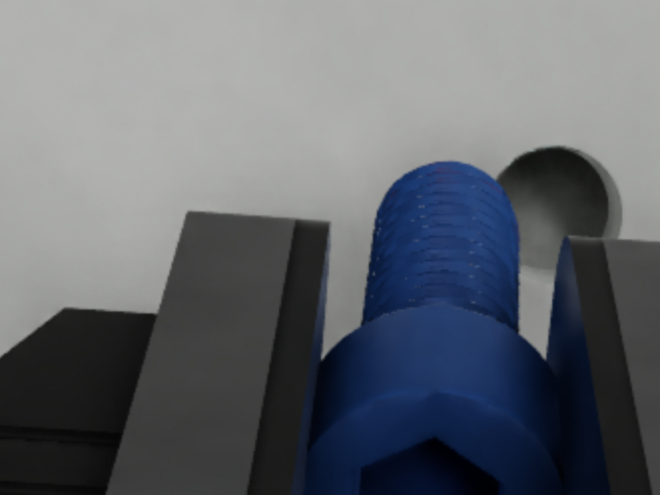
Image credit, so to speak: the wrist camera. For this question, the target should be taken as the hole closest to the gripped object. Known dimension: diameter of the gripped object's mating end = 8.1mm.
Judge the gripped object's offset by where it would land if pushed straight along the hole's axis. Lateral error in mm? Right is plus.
-6.8 mm
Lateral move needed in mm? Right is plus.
6.8 mm
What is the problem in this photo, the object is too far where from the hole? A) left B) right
A
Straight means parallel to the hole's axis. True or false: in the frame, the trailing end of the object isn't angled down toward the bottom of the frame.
False
